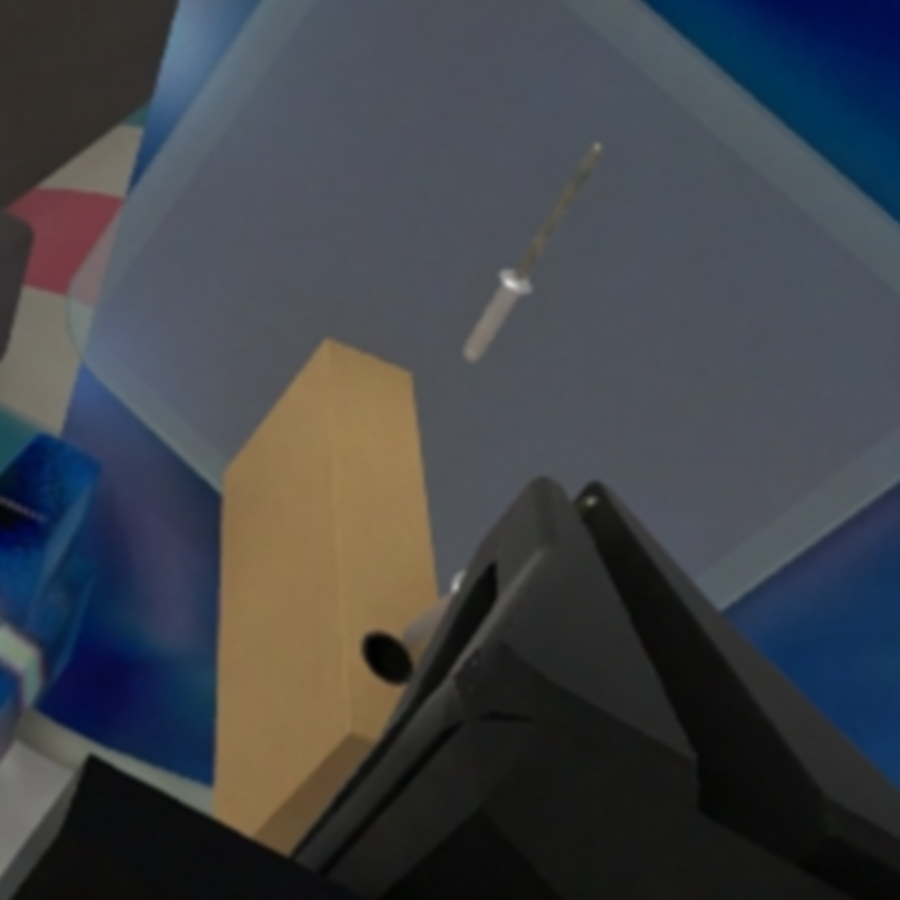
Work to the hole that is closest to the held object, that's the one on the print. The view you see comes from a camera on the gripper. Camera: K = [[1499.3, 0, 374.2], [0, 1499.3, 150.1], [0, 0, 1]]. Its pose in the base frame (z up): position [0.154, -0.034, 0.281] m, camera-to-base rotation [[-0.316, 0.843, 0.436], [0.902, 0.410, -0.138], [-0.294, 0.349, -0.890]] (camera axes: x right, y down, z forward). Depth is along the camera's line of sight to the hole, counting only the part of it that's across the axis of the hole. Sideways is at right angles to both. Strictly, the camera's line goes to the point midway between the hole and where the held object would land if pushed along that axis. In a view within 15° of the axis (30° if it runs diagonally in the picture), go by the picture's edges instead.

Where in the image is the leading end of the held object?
(407, 640)

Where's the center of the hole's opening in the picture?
(387, 657)

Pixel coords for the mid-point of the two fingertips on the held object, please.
(547, 514)

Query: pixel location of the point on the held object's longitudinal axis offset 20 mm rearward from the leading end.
(481, 584)

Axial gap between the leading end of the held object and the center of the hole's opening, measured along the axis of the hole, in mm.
2.3 mm

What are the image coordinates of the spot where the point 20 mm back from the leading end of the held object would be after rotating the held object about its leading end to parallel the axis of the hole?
(484, 557)

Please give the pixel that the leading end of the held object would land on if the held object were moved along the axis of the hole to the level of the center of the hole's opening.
(399, 649)

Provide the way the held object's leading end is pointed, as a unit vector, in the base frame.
[0.93, -0.29, -0.23]

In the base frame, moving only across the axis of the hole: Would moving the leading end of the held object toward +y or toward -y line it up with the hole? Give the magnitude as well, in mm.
1.0 mm -y

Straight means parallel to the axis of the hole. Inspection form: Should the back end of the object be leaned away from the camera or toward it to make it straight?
The back end should be leaned 12° away from the camera.

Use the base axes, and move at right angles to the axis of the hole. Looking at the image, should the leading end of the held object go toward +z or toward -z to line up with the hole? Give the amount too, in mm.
2.9 mm +z

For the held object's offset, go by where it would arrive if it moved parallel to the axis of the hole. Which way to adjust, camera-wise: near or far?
Near.

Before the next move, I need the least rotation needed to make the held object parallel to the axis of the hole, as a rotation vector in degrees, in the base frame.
[-3, -13, 3]
